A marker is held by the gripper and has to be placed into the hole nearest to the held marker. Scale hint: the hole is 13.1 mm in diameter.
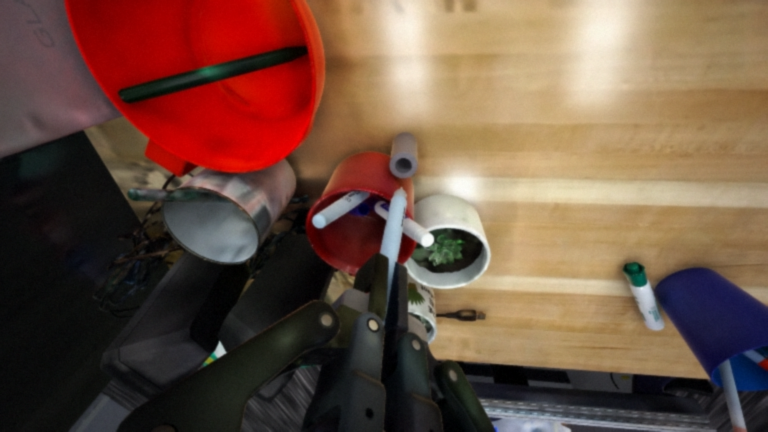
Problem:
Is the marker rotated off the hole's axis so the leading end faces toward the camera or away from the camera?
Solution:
toward

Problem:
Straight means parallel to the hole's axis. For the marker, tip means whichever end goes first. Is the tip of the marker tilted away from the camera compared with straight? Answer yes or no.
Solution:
no
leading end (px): (401, 187)
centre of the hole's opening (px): (403, 165)
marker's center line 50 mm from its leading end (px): (391, 242)
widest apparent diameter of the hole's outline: 17 px
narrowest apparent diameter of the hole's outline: 15 px
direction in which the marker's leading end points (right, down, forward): [0.16, -0.69, 0.71]
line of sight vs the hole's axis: 25°
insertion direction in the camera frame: [0.08, -0.57, 0.82]
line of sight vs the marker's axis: 39°
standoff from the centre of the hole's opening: 35 mm
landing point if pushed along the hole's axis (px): (403, 165)
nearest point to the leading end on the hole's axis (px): (401, 187)
